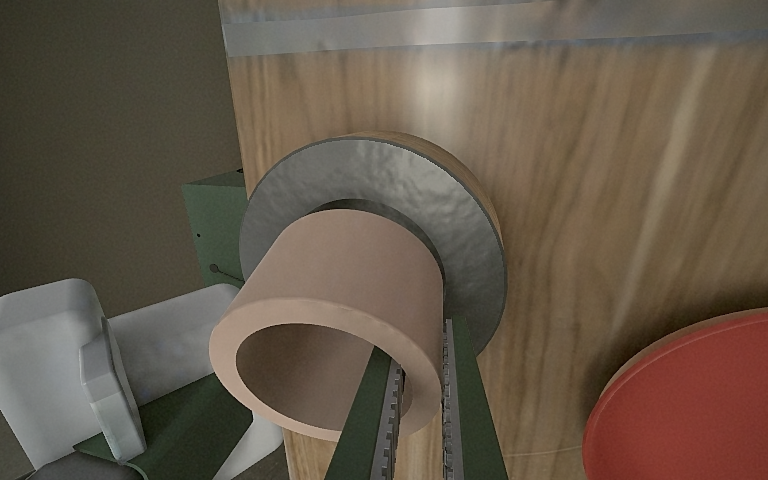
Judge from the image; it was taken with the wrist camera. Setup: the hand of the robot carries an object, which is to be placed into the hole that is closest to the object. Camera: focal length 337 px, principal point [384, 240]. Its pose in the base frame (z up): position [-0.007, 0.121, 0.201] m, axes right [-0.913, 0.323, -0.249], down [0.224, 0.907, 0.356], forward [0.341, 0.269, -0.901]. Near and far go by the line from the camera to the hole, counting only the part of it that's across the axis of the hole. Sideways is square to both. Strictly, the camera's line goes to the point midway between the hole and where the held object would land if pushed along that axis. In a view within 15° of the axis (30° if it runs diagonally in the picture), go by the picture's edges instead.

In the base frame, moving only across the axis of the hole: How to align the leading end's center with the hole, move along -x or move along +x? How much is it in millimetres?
1.8 mm +x
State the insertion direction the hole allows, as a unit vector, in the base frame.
[0.00, 0.00, -1.00]
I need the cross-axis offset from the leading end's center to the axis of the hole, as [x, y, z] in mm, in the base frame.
[1.8, 3.3, 0.0]
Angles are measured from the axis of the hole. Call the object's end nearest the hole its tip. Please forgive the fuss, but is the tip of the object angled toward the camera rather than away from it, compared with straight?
Yes
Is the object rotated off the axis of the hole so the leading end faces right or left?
Left
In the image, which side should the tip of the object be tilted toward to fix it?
Right
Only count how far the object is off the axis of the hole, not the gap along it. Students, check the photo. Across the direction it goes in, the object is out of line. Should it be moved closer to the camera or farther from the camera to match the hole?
Farther
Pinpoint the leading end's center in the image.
[354, 284]
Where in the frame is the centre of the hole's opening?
[360, 280]
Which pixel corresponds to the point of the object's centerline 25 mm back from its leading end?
[341, 327]
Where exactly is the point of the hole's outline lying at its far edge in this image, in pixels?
[324, 333]
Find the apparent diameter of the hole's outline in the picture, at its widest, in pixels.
170
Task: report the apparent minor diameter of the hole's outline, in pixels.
142
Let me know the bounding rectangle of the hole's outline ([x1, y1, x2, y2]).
[284, 199, 445, 350]
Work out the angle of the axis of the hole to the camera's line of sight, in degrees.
33.7
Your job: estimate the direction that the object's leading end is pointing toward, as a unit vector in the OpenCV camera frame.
[0.14, -0.57, 0.81]
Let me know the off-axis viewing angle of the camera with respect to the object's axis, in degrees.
44.2
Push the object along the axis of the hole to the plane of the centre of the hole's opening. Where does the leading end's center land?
[361, 274]
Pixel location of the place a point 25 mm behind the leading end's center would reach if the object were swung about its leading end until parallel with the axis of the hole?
[333, 315]
